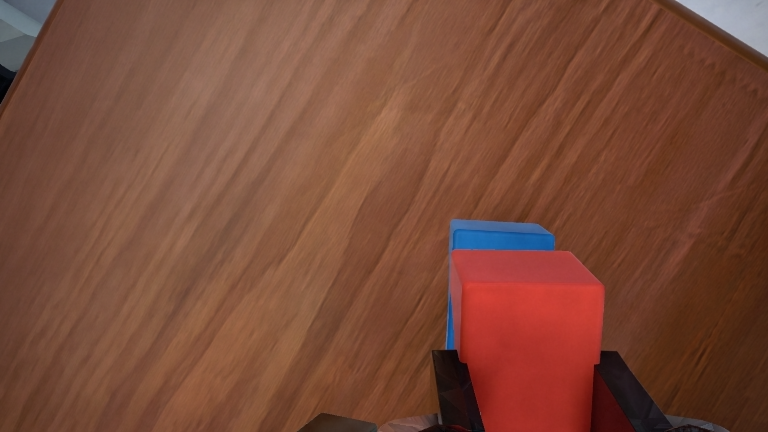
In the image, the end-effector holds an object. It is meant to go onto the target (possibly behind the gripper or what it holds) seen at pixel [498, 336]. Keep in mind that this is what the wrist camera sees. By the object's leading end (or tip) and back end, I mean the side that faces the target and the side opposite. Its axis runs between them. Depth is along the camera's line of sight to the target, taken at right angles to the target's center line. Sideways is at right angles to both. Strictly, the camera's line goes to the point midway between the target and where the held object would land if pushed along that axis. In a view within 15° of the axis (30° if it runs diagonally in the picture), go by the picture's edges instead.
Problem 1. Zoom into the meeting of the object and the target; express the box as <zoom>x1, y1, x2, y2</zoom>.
<zoom>260, 52, 640, 432</zoom>
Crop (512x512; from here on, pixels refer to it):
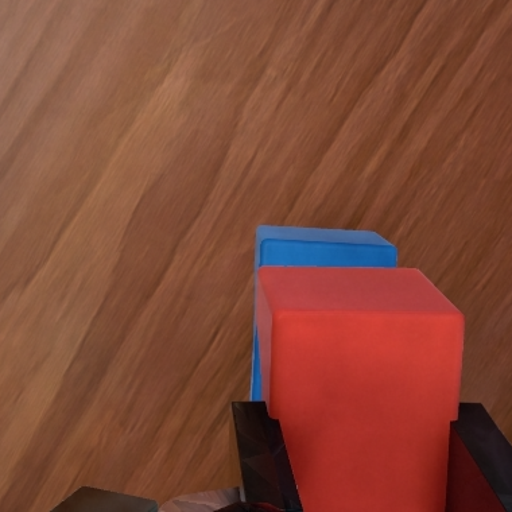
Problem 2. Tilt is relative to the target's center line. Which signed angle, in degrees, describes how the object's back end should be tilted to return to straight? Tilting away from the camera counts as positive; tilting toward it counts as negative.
-6°
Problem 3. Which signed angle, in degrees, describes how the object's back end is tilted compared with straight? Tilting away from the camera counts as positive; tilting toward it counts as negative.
+6°
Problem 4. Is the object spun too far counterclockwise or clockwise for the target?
Counterclockwise
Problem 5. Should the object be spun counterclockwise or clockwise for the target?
Clockwise
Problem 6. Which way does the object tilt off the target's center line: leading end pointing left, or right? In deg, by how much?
1° left
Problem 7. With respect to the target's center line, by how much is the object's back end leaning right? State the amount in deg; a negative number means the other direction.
1
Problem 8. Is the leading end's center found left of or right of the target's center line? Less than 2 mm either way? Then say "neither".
neither
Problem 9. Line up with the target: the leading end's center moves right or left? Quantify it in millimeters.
1 mm right
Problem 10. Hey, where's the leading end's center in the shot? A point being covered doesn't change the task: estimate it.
x=330, y=422
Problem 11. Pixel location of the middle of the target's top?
x=321, y=383
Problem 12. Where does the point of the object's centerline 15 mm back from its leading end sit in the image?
x=344, y=457
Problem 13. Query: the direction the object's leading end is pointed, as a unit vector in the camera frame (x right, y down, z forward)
[0.01, -0.20, 0.98]
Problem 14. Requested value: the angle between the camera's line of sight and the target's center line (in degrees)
16
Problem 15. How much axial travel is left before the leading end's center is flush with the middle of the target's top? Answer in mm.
26 mm
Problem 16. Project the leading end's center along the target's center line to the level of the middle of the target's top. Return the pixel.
x=317, y=385
